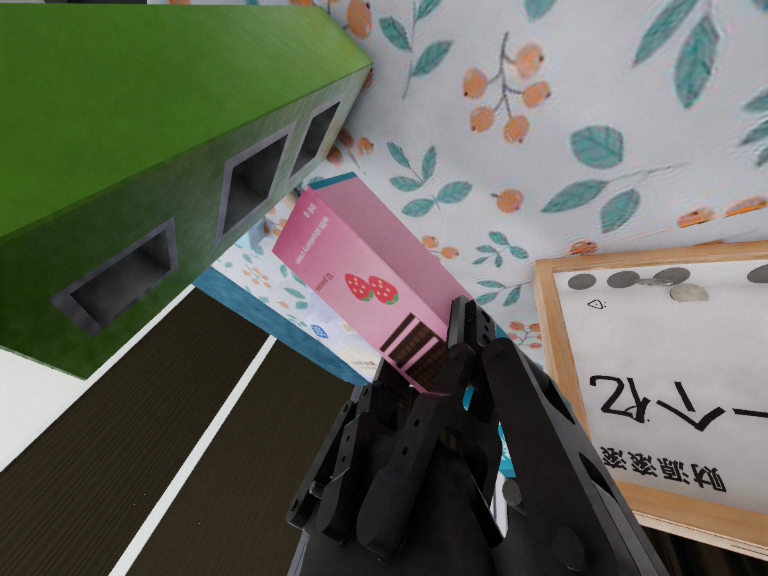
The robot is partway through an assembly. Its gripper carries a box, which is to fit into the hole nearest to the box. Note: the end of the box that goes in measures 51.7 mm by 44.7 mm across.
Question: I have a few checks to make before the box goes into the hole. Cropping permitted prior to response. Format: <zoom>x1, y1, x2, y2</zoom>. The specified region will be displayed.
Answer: <zoom>70, 0, 500, 430</zoom>
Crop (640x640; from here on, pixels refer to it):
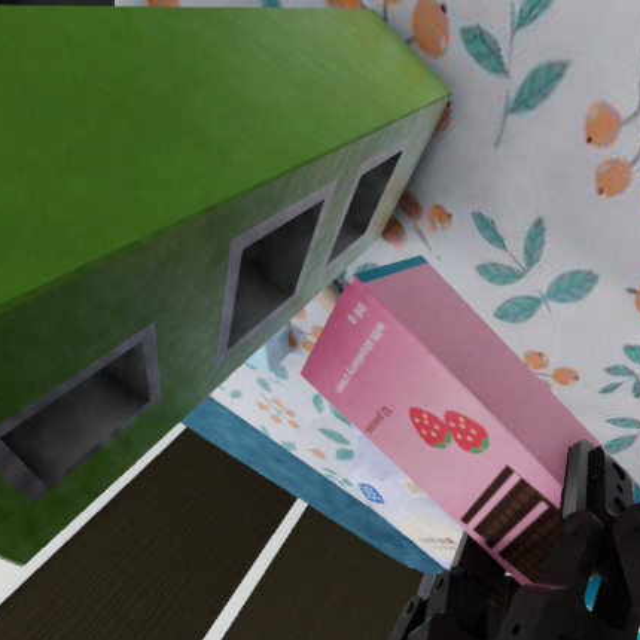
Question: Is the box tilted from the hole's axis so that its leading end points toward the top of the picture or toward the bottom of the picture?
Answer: Up
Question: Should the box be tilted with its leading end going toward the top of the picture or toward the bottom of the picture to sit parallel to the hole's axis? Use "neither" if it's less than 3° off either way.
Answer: Down
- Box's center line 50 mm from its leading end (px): [449, 404]
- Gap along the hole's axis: 32.0 mm
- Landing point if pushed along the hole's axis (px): [283, 255]
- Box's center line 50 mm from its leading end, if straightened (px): [459, 388]
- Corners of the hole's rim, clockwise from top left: [242, 249], [325, 197], [293, 294], [226, 351]
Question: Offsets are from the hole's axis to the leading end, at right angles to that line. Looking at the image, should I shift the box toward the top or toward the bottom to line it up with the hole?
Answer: Shift it toward the bottom of the image.
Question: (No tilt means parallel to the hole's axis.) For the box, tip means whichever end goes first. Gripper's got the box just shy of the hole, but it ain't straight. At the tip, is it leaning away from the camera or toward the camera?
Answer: Away
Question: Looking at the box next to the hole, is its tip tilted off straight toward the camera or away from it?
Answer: Its tip is tilted off away from the camera.
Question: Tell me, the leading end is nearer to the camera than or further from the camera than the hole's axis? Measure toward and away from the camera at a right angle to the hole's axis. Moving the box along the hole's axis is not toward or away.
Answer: Nearer
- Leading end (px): [359, 312]
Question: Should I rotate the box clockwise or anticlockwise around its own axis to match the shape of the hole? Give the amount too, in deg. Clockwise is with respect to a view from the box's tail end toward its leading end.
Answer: Anticlockwise, 8°
